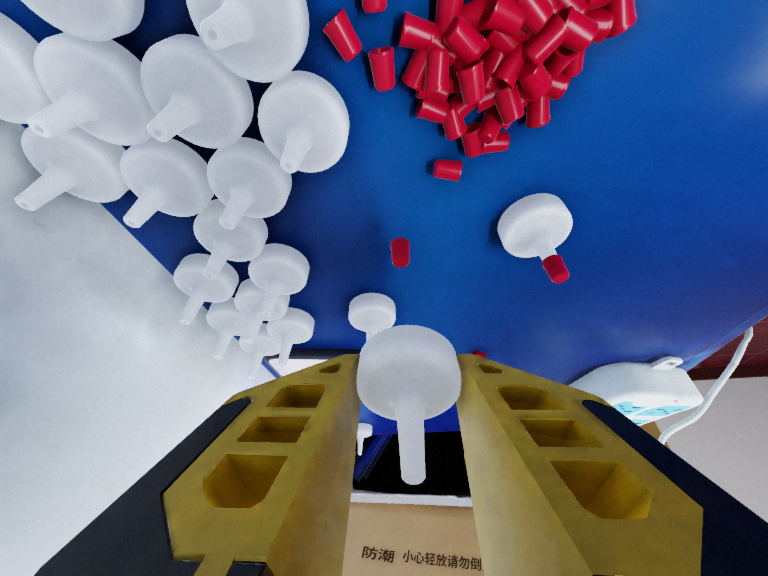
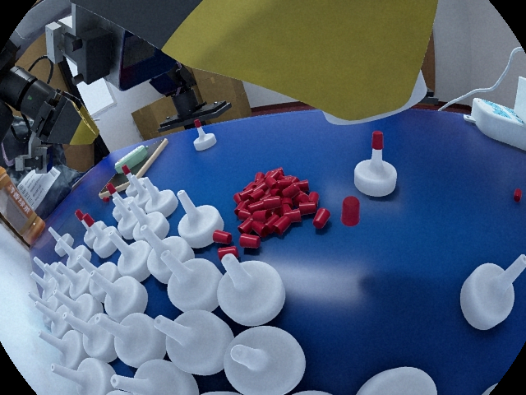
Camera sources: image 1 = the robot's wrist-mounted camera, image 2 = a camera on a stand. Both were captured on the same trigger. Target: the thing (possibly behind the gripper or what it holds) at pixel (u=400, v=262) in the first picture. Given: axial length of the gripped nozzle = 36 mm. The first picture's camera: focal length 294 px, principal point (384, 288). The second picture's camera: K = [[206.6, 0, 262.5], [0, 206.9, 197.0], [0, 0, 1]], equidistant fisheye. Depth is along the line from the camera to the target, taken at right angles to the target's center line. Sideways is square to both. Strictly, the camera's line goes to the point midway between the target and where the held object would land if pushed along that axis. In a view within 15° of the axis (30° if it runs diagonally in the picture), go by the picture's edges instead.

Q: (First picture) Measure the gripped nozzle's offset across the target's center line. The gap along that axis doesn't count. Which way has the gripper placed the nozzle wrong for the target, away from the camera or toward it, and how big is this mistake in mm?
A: Away from the camera, 8.0 mm.
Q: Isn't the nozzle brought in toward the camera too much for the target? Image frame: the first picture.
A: No
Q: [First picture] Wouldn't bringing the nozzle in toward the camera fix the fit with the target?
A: Yes
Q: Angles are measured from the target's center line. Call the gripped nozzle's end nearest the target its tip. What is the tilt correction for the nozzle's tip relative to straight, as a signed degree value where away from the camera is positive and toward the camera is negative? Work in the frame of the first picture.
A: -18°
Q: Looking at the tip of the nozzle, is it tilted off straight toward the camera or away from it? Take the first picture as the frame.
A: Away
